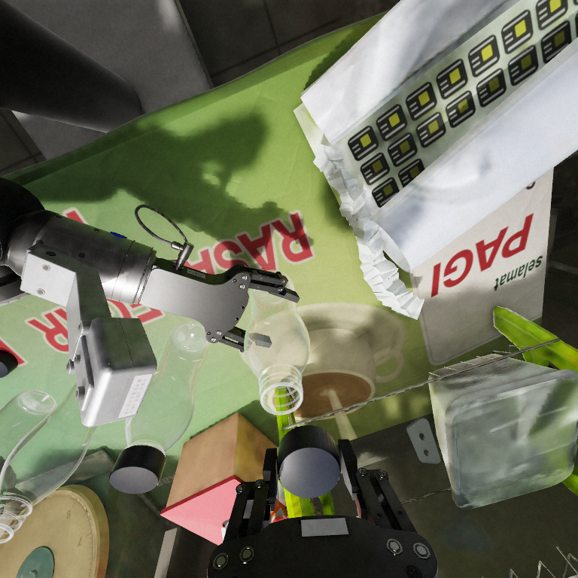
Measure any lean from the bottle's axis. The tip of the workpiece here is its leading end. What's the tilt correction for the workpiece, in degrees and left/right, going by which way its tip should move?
3° left
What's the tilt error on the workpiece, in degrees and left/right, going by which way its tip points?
3° right
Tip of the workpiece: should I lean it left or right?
Left.
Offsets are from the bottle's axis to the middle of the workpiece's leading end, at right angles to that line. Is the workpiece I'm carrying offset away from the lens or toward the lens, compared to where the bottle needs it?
It's offset away from the lens.
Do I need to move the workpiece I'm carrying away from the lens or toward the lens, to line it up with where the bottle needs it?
I need to move it toward the lens.
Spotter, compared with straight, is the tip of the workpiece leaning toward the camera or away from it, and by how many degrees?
Away from the camera, 13°
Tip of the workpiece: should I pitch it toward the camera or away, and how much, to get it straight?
Toward, 13°
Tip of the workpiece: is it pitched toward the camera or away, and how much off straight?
Away, 13°
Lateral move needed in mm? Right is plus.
-13.3 mm
